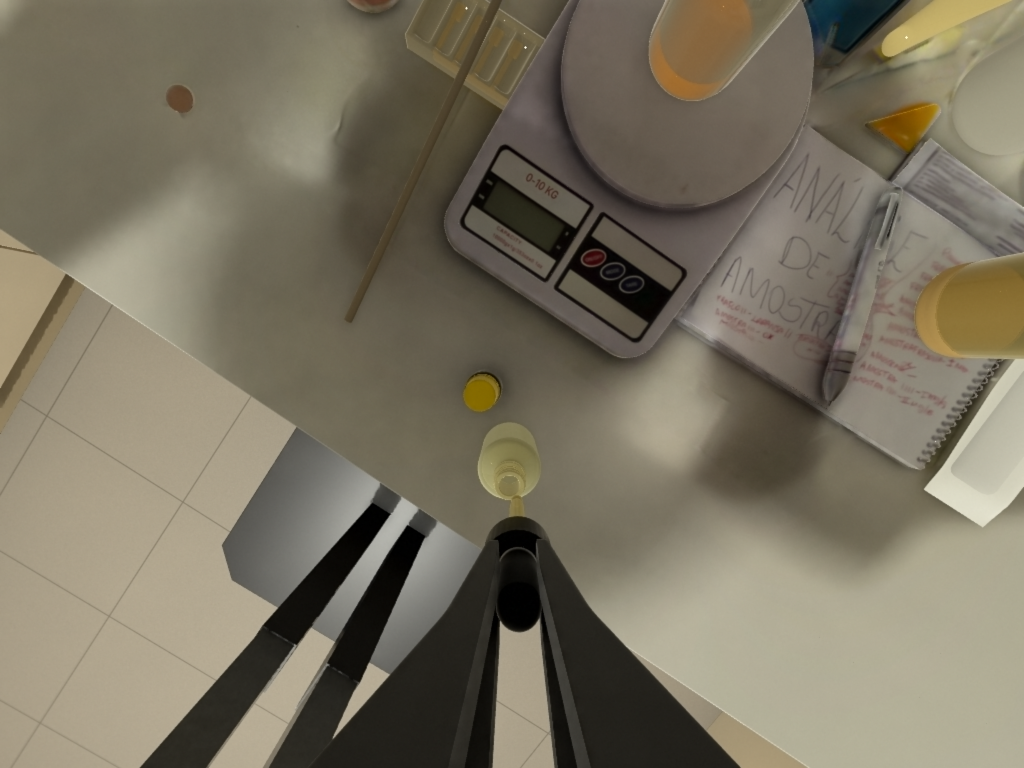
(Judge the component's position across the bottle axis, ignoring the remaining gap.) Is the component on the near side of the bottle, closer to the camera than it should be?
No
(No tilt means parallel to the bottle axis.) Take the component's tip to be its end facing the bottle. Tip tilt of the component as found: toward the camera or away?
As found, the tip is tilted 9° away from the camera.
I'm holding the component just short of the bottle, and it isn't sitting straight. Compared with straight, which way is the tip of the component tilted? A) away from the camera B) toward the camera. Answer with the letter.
A
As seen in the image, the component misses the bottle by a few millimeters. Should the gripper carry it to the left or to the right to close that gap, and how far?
To the left, 3.7 mm
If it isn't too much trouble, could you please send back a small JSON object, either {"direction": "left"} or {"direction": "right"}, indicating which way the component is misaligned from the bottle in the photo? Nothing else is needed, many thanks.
{"direction": "right"}
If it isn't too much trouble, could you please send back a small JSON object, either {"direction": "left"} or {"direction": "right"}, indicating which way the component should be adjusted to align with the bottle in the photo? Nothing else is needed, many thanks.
{"direction": "left"}
